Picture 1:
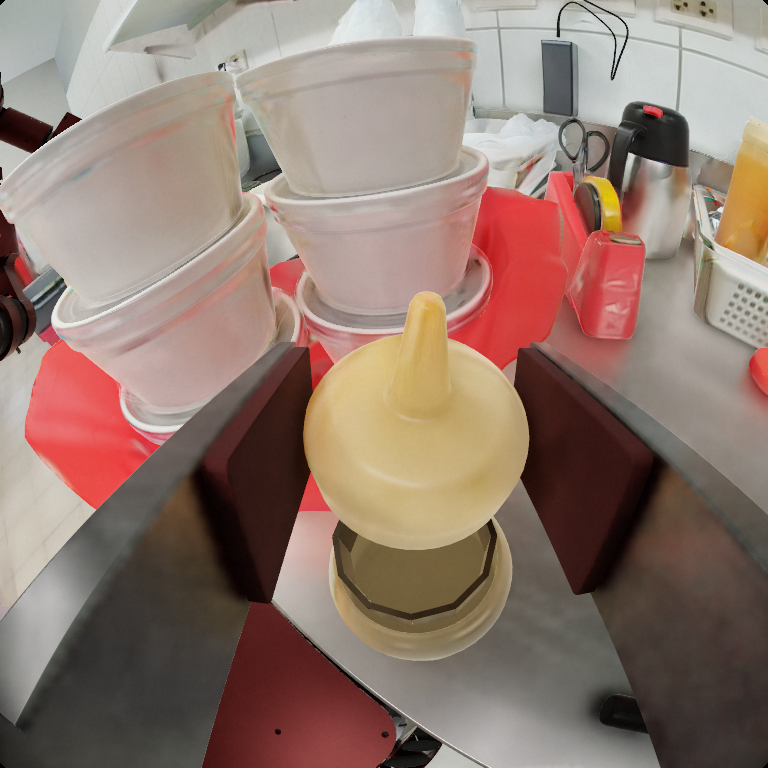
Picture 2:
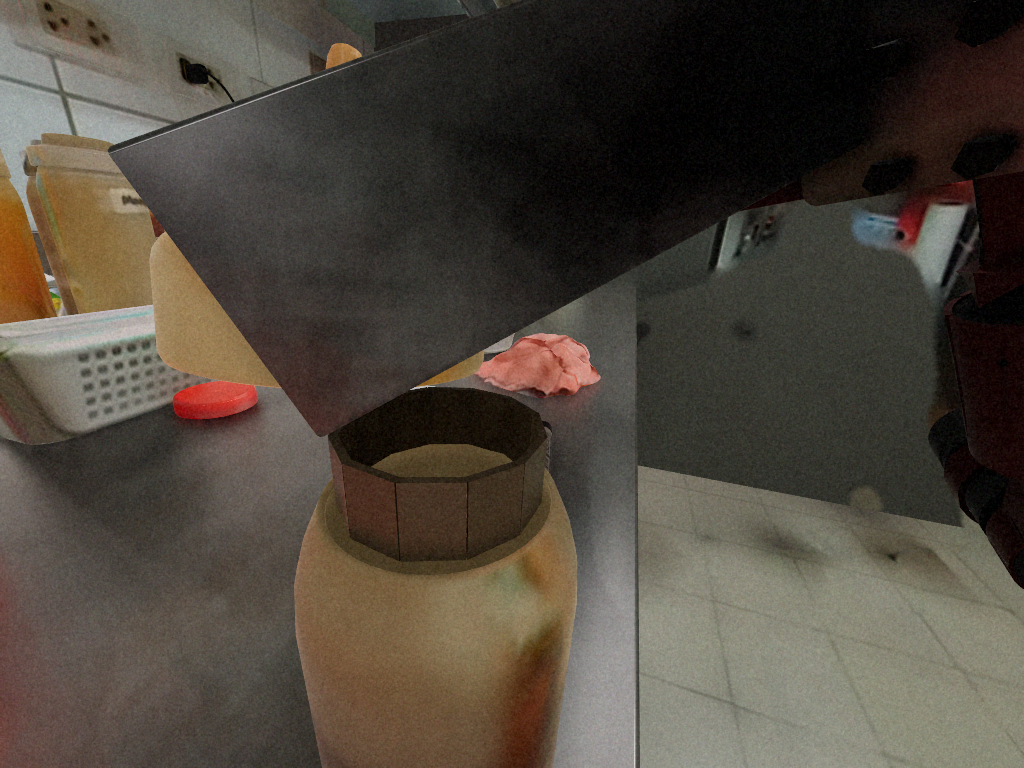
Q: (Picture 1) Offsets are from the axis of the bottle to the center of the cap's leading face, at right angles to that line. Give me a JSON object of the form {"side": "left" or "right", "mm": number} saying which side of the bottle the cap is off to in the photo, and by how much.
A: {"side": "right", "mm": 3.4}
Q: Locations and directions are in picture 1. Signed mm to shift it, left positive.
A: 3.4 mm
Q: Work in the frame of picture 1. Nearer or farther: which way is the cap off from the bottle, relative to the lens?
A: Farther
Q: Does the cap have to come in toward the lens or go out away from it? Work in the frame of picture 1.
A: in
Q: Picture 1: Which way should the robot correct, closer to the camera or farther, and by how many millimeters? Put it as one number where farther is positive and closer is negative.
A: -14.5 mm
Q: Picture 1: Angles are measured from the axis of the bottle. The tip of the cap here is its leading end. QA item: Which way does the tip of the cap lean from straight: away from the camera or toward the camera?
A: The tip leans 6.4° away from the camera.
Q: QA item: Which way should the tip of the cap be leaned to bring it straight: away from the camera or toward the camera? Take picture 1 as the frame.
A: The tip should be leaned 6.4° toward the camera.
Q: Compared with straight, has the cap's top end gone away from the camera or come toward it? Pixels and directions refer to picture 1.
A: Toward
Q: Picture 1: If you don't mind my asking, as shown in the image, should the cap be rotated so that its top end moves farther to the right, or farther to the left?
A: Its top end should move 5.9° farther to the left.
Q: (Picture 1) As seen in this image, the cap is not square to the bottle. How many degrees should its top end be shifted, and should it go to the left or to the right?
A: 5.9 degrees, to the left
